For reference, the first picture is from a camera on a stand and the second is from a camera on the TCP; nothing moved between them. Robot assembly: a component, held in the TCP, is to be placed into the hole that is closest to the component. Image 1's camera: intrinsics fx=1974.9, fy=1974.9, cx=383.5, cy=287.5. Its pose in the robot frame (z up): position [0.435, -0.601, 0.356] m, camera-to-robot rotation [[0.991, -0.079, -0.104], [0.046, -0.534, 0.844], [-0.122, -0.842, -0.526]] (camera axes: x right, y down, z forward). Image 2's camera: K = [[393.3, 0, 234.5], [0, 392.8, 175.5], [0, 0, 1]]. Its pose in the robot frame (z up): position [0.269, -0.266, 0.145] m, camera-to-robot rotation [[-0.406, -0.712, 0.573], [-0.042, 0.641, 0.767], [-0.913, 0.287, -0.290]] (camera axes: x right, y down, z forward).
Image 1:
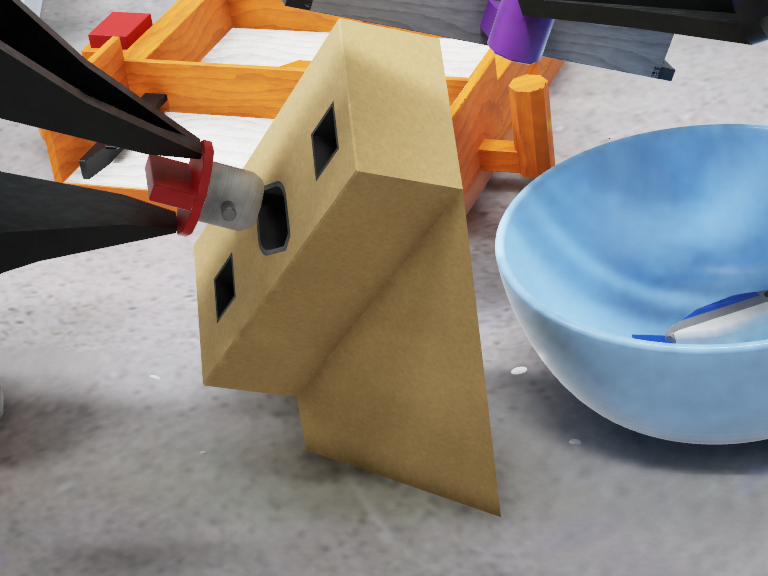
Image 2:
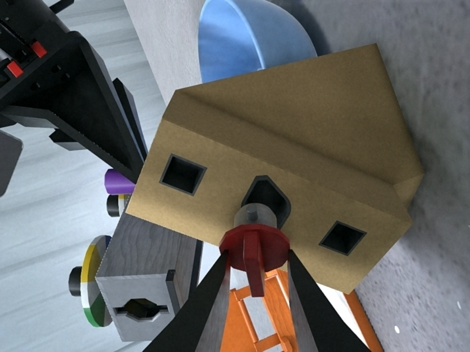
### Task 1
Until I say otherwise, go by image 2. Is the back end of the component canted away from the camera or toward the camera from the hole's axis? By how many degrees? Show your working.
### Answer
Leading end at [255, 214]
30 mm back along its center line: [254, 278]
If it were straight, that would be at [255, 268]
The difference has a component of 10.4 px away from the camera
At about 2.09 px/mm, that's 10.4 / 2.09 = 5.0 mm
Its back end leans asin(5.0 / 30) = 10° that way, so its leading end points toward the camera
Answer: away, 10°

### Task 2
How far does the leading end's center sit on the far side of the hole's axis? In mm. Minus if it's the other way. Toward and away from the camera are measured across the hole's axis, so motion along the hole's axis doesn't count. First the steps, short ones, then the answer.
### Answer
Image 2: leading end at [255, 214], hole at [265, 208]
Image 1: leading end at [256, 204], hole at [272, 218]
Let g be the gap along the axis, d the offset away from image 2's camera, and s the offset to the right in image 2
s ≈ -4.4 mm
In image 2 it looks 2.4 mm out along the axis: 0.6 g + 0.8 d + 0.02 s = 2.4
In image 1 it looks 4.8 mm out along the axis: 0.94 g + 0.31 d + 0.15 s = 4.8
Solving: g = 6.4 mm, d = -1.7 mm
Answer: -1.7

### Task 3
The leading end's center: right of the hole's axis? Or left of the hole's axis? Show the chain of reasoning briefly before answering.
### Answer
Leading end at [255, 214], hole at [265, 208]
Gap along the axis ≈ 6.5 mm
Pushed straight in, it lands at [255, 205]
Its miss has a component of 10.4 px left
Scale that way ≈ 2.39 px/mm
Offset = 10.4 / 2.39 = 4.4 mm
Answer: left
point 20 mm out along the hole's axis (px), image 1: [203, 207]
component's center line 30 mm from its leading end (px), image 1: [150, 177]
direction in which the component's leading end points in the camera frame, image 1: [0.93, 0.23, 0.27]
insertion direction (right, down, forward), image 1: [0.91, 0.13, 0.40]
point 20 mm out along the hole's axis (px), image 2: [267, 240]
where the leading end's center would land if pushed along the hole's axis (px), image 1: [278, 207]
